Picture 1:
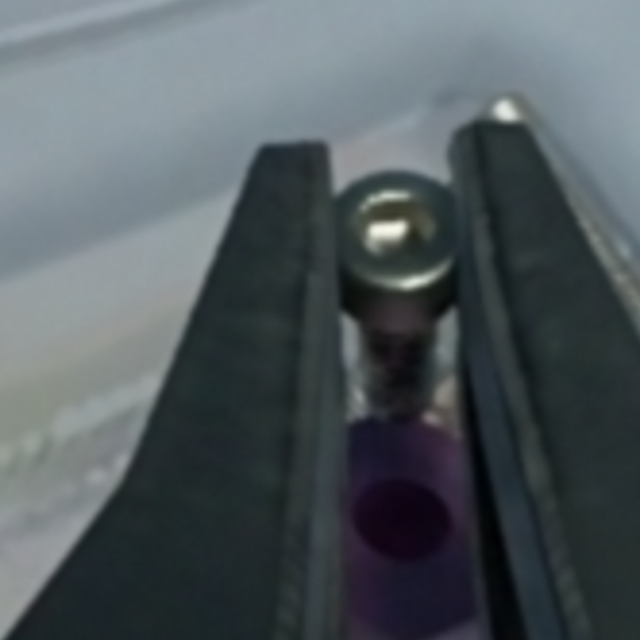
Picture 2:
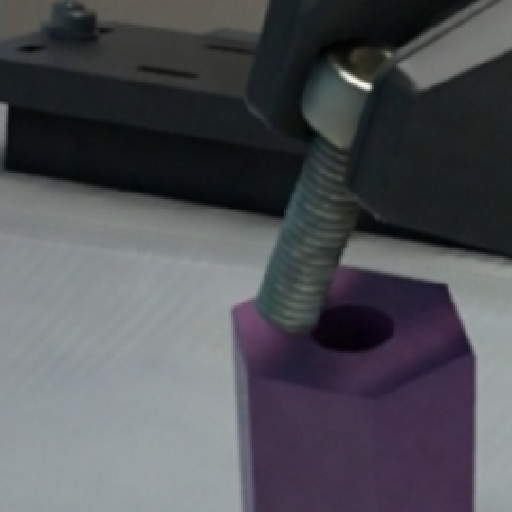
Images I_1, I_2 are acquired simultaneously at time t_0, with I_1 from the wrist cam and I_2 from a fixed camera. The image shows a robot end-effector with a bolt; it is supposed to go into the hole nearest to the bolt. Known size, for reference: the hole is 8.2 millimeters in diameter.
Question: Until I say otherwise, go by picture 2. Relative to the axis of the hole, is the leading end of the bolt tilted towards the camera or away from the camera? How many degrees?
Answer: away, 2 deg
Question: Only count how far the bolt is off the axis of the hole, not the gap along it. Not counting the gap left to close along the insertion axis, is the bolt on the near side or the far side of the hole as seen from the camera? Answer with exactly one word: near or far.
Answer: near
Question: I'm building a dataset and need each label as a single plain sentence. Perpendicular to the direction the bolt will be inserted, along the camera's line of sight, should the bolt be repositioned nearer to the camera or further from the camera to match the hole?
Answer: It should be repositioned further from the camera.
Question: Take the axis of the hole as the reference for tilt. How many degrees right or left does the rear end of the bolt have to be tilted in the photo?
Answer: 19° left.
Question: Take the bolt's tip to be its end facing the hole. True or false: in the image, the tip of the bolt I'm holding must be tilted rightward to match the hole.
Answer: True
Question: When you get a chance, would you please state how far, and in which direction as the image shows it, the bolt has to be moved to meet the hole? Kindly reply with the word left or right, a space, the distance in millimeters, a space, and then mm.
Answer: right 6.2 mm
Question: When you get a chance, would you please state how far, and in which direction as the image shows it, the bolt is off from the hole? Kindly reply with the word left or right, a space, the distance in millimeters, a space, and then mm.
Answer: left 6.2 mm
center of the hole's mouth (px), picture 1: [402, 519]
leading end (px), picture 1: [398, 394]
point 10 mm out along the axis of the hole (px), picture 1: [432, 448]
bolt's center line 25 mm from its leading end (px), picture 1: [396, 242]
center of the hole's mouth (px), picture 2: [351, 328]
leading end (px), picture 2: [283, 317]
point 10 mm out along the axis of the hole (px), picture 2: [349, 236]
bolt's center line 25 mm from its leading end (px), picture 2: [370, 83]
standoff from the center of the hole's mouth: 5.4 mm
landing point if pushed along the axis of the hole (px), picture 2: [285, 368]
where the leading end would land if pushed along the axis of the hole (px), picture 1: [384, 433]
